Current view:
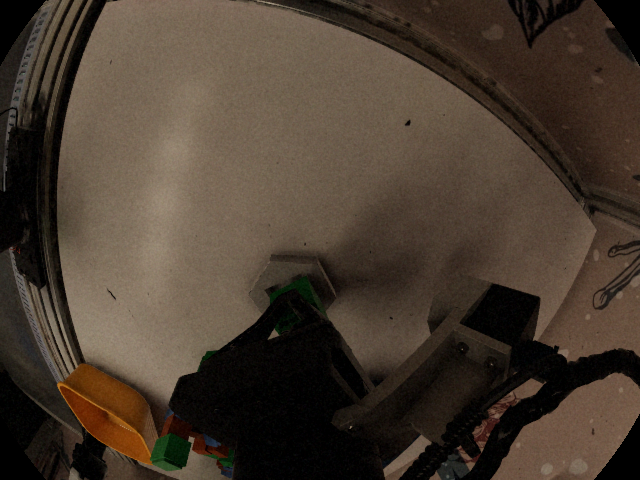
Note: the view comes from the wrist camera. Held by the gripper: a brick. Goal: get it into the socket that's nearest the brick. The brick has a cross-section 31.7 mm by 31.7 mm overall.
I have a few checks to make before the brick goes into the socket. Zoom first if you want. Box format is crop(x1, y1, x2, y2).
crop(260, 230, 370, 340)
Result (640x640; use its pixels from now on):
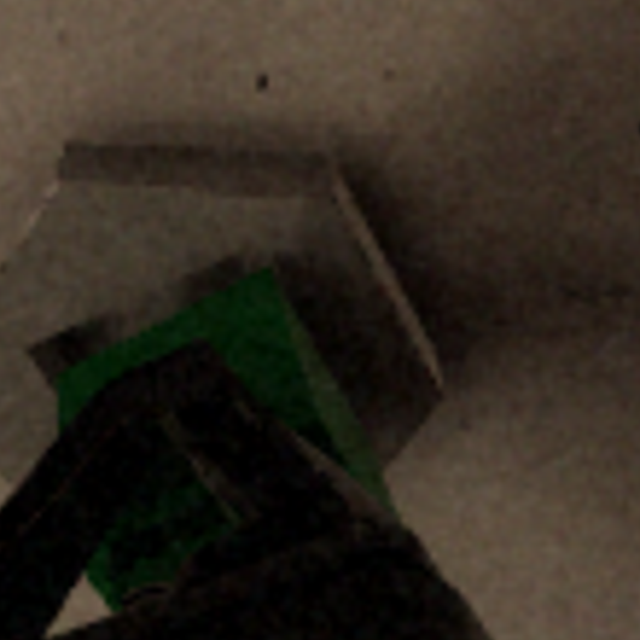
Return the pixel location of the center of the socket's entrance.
(187, 392)
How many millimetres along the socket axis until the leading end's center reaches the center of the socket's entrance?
7.4 mm
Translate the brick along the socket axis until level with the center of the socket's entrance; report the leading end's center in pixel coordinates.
(216, 380)
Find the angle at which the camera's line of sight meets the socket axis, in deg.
34
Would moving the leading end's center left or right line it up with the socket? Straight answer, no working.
Left
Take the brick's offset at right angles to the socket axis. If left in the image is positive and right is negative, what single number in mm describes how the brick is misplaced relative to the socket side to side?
-4.0 mm
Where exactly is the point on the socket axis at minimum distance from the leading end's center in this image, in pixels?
(186, 422)
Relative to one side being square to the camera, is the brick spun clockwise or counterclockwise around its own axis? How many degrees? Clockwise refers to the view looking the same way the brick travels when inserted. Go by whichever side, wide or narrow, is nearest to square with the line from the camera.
17° counterclockwise
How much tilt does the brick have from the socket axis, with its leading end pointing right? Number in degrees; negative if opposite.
-7
